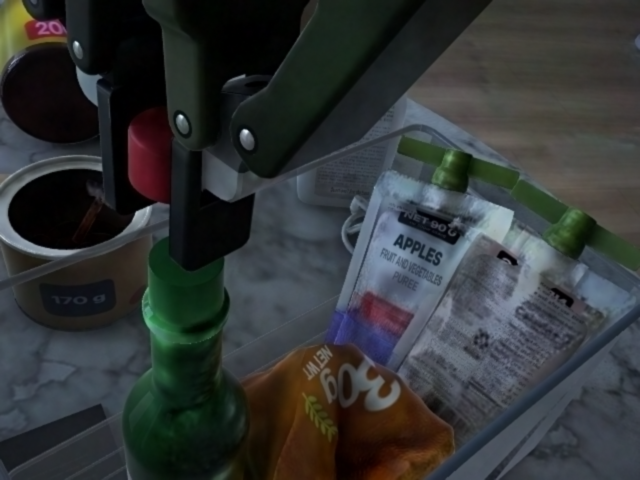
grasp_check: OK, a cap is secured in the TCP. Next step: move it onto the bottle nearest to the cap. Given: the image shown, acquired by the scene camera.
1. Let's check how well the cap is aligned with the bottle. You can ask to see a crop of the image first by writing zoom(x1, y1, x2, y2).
zoom(30, 70, 280, 320)
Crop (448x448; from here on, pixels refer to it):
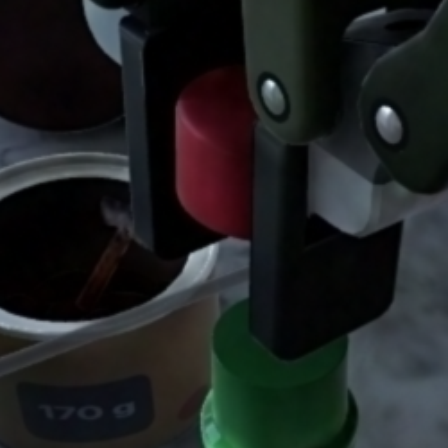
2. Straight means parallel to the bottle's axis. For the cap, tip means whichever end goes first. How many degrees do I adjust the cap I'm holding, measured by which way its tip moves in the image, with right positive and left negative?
3°
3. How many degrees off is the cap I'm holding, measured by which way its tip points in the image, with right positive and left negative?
-3°
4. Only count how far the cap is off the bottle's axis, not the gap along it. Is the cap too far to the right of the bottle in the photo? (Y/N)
N
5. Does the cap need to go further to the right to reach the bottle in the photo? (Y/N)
Y
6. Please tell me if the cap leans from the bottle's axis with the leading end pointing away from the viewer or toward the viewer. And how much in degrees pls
3° toward
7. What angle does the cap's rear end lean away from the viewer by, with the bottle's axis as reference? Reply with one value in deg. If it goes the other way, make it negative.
3
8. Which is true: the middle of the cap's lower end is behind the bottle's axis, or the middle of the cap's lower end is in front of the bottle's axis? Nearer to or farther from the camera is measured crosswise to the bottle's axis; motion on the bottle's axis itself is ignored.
Behind
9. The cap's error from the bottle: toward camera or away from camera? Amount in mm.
Away from camera, 2 mm.
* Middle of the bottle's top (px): [280, 337]
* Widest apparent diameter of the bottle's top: 138 px
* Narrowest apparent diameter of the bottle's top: 97 px
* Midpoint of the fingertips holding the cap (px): [263, 275]
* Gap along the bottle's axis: 2.7 cm
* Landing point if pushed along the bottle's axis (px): [266, 328]
